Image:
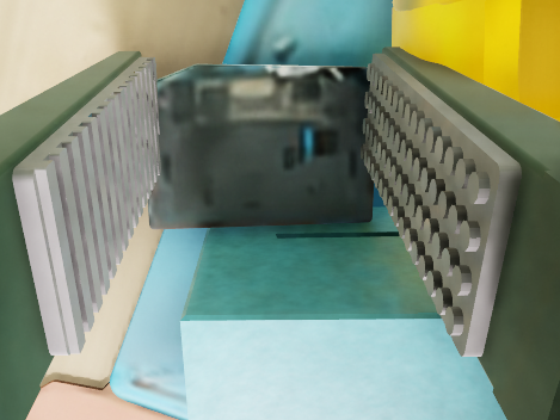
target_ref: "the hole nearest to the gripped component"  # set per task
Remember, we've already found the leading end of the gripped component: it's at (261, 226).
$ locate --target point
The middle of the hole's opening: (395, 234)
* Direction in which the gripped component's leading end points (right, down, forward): [0.02, 0.96, 0.29]
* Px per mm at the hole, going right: 5.0
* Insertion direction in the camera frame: [0.03, 0.92, 0.38]
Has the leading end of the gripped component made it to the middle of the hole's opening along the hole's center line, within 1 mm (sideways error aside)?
Yes
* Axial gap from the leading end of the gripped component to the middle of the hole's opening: 0 mm
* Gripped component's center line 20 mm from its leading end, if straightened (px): (259, 132)
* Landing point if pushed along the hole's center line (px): (261, 228)
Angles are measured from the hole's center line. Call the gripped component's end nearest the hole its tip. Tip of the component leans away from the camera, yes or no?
No
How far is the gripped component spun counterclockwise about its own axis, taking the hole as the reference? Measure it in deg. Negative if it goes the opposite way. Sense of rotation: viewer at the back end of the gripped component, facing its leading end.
8
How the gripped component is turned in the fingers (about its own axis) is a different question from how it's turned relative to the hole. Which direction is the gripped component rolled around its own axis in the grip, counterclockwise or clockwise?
Counterclockwise
